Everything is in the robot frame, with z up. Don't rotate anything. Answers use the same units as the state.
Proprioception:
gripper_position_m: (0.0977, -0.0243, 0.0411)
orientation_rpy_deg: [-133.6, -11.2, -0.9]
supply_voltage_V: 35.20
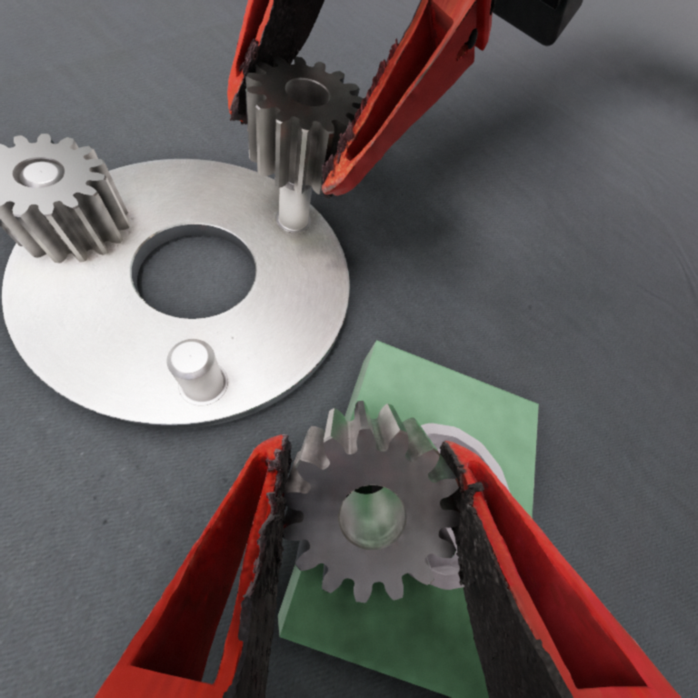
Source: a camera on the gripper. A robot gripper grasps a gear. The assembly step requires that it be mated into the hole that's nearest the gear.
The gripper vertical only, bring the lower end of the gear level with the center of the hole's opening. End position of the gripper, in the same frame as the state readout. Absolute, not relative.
(0.0977, -0.0243, 0.0292)
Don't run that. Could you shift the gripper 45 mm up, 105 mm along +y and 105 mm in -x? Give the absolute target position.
(-0.0073, 0.0807, 0.0861)
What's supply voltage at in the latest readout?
35.20 V
